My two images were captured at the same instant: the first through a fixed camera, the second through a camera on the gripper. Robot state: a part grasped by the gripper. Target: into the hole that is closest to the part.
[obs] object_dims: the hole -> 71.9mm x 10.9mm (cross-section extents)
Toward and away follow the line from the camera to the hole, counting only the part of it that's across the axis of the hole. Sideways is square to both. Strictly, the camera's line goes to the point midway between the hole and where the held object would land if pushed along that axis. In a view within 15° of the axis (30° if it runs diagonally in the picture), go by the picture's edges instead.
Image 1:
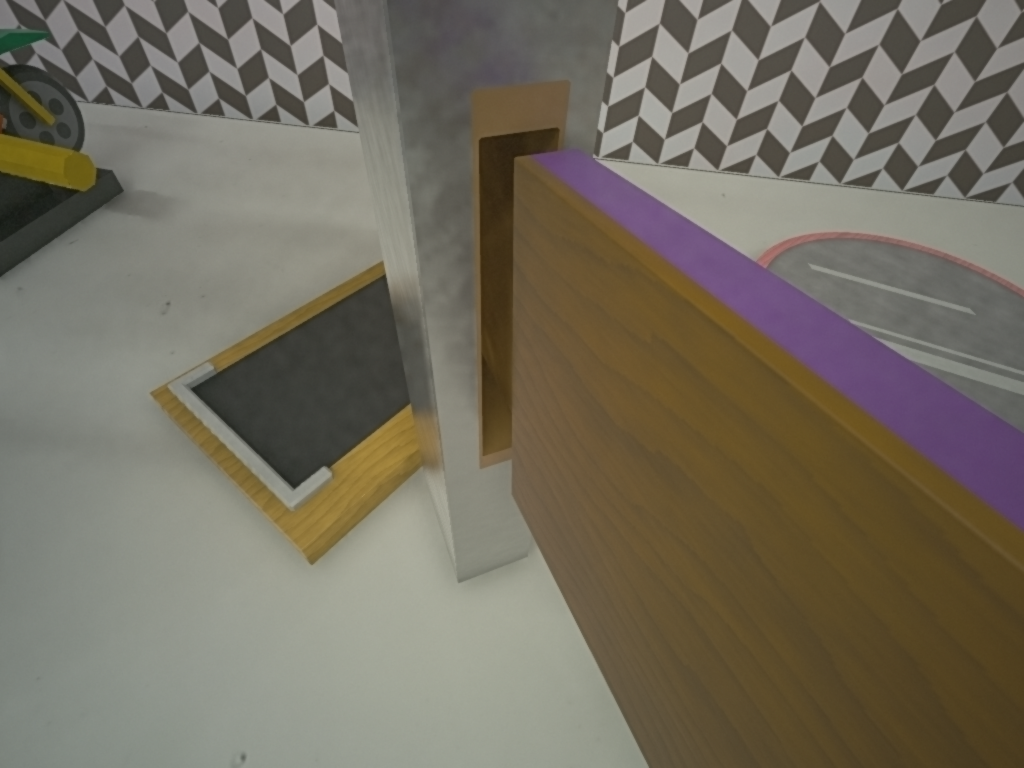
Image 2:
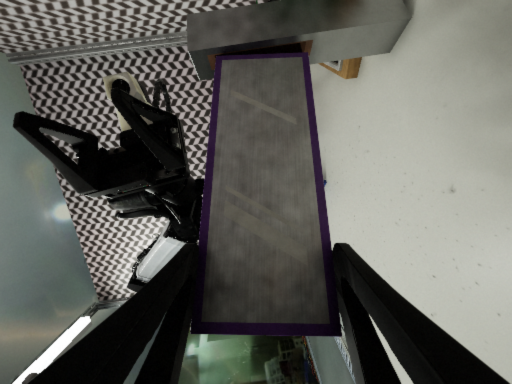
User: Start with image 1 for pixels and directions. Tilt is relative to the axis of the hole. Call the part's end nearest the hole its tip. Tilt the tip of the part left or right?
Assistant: Right

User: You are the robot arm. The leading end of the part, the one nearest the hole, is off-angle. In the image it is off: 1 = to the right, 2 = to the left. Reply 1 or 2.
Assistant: 2

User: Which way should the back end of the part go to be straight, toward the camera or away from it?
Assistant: Away from the camera, by 6°.

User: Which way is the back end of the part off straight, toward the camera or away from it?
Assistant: Toward the camera, by 6°.

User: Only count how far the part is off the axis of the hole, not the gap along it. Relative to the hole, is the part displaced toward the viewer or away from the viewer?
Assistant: Away from the viewer

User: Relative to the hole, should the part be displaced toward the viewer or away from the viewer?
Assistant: Toward the viewer

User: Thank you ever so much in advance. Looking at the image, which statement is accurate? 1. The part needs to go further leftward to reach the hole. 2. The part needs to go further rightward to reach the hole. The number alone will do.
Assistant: 1

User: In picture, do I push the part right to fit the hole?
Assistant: No
